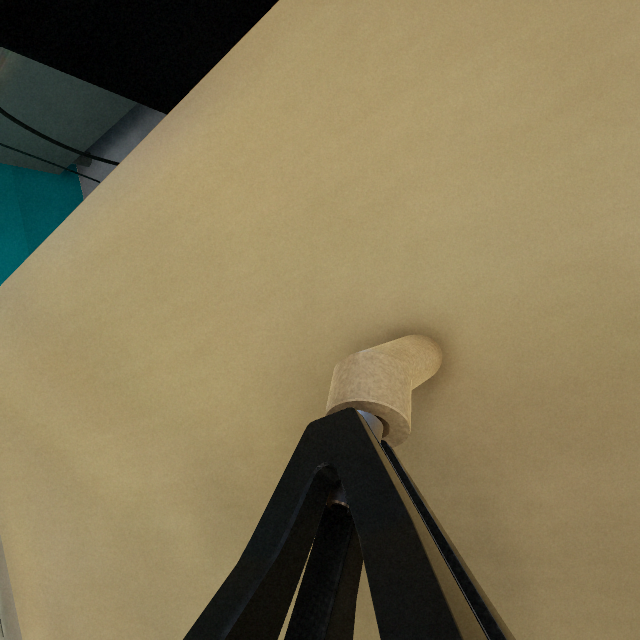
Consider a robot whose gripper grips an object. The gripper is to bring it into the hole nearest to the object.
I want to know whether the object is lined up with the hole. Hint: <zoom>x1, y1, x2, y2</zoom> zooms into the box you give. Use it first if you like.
<zoom>260, 330, 470, 540</zoom>
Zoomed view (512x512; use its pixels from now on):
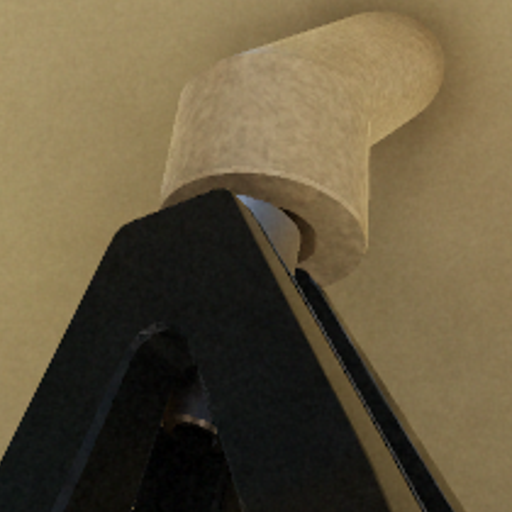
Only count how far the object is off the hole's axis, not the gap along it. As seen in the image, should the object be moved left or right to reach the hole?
Right
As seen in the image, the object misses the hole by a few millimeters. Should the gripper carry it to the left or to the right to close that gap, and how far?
To the right, 1.6 mm
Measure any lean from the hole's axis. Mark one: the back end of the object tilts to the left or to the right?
left
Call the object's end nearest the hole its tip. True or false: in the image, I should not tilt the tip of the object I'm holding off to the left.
False
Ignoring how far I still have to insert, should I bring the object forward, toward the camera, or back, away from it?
I should bring it back.
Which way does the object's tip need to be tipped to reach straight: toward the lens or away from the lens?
Away from the lens, by 3°.
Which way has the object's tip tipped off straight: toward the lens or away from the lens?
Toward the lens, by 3°.
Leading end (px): (247, 221)
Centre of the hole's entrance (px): (259, 236)
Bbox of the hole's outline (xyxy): [202, 202, 317, 268]
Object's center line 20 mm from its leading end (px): (202, 400)
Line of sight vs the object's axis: 59°
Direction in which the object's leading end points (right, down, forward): [0.28, -0.68, 0.68]
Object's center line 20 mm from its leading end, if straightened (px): (224, 401)
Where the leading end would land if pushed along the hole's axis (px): (249, 200)
